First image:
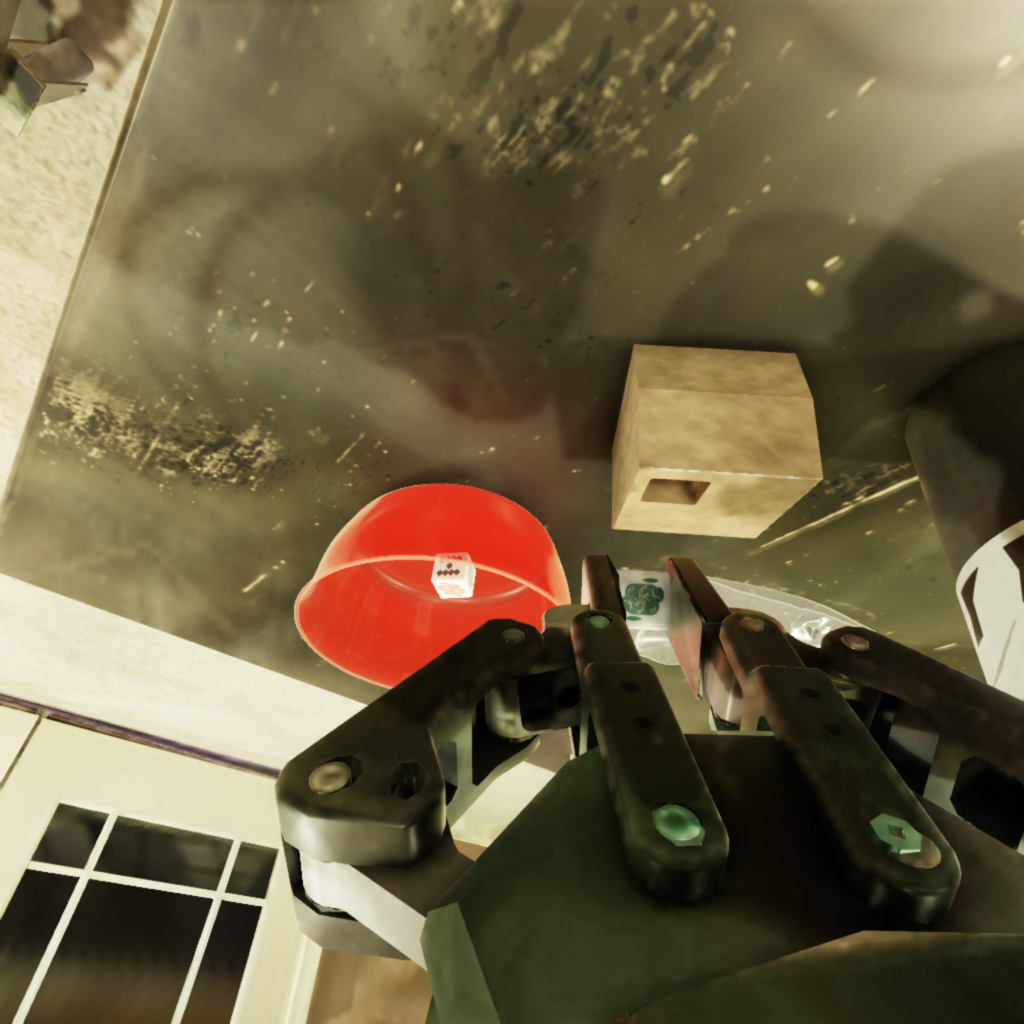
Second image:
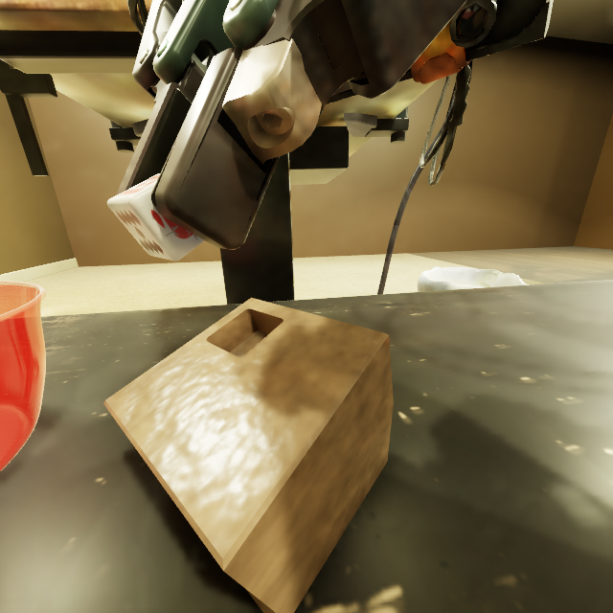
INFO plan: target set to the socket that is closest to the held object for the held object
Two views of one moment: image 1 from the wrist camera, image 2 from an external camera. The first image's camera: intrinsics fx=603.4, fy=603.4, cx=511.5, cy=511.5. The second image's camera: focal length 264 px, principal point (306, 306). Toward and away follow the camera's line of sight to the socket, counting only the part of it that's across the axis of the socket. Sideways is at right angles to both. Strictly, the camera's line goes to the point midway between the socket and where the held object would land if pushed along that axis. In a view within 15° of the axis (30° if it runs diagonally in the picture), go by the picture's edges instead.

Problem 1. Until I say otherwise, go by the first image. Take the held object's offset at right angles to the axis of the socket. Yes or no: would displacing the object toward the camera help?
No
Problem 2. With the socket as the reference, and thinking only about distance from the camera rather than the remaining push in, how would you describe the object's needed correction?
Further from the camera
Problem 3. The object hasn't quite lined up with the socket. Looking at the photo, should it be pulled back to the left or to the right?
It should be pulled back to the right.
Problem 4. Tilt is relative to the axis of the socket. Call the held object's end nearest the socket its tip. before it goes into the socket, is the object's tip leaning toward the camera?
yes
